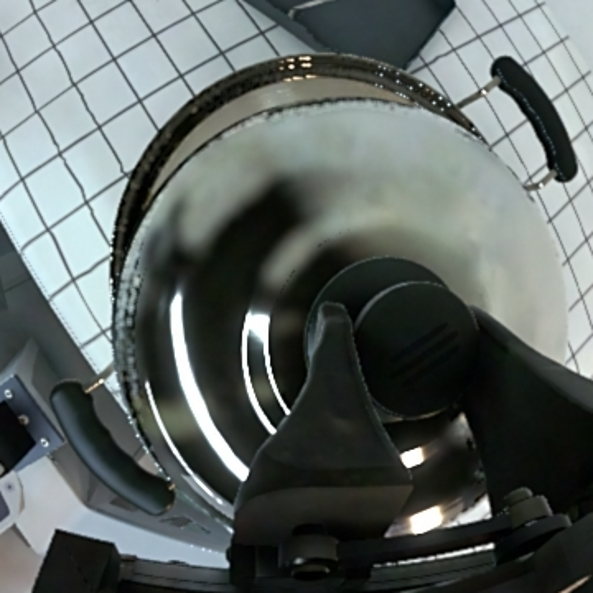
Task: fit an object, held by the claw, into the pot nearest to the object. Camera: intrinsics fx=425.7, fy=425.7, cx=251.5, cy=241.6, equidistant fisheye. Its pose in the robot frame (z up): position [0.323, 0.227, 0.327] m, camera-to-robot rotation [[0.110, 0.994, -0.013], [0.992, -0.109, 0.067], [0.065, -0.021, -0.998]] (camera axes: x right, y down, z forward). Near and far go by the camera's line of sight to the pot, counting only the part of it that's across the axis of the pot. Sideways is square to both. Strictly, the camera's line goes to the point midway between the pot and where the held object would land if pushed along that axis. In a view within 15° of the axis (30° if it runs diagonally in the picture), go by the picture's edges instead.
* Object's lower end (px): x=358, y=331
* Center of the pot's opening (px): x=344, y=271
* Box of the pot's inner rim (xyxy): [116, 57, 521, 477]
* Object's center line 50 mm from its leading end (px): x=393, y=343
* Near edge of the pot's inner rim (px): x=130, y=187
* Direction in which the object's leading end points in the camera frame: [0.02, 0.13, 0.99]
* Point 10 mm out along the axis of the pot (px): x=350, y=273
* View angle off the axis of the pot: 16°
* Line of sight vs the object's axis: 14°
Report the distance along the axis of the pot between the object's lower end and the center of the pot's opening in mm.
Hard to tell from this far: probably 8 to 30 mm. A closer look would help.
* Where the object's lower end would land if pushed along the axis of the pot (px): x=342, y=322
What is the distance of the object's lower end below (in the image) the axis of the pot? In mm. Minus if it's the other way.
+23.2
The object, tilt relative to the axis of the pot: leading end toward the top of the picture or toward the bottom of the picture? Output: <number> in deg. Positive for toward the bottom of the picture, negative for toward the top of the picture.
+4
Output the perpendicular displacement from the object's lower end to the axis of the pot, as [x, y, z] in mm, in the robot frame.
[-24.5, 3.3, 0.0]
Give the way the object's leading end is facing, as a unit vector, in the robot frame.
[0.11, 0.07, -0.99]
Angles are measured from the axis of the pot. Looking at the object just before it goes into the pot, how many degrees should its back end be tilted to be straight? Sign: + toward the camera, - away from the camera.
-7°
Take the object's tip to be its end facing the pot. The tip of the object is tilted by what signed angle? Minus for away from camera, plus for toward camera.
-7°
